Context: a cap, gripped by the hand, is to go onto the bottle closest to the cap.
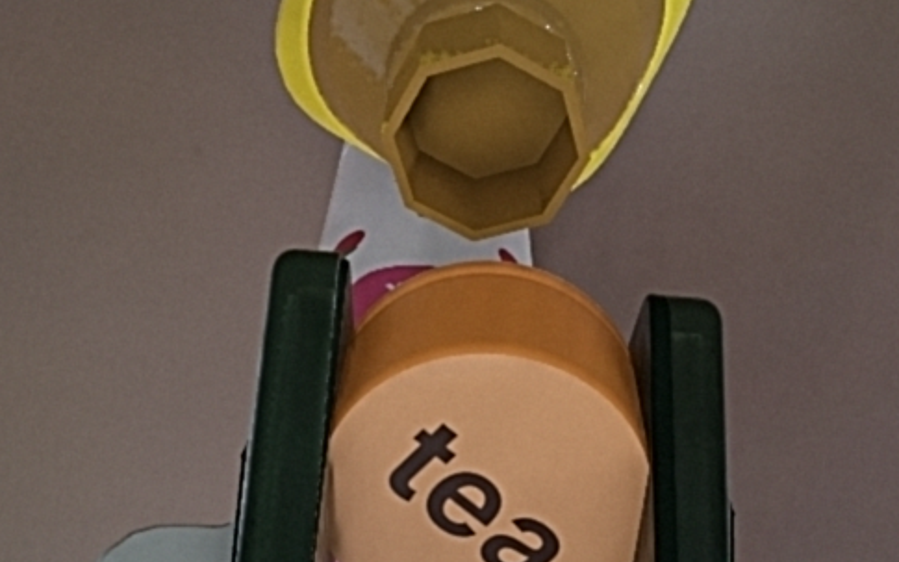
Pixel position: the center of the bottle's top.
[486, 147]

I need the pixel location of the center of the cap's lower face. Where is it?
[485, 394]

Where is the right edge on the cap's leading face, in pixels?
[635, 393]

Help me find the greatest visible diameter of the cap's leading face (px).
299

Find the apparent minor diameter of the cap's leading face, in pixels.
263

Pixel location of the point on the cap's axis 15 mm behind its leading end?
[484, 470]

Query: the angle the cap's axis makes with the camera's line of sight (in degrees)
28

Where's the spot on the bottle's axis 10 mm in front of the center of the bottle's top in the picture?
[486, 180]

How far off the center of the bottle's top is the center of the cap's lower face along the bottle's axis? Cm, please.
3.5 cm

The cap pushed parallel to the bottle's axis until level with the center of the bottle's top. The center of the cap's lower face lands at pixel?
[484, 242]

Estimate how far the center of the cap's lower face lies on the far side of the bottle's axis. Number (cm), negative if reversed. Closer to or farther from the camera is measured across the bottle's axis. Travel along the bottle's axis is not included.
1.3

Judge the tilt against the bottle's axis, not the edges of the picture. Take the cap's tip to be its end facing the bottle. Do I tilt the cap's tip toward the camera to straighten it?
Yes.

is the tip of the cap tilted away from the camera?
yes

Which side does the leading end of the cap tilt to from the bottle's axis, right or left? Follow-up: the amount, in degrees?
1° right

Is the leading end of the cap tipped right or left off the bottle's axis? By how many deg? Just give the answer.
1° right
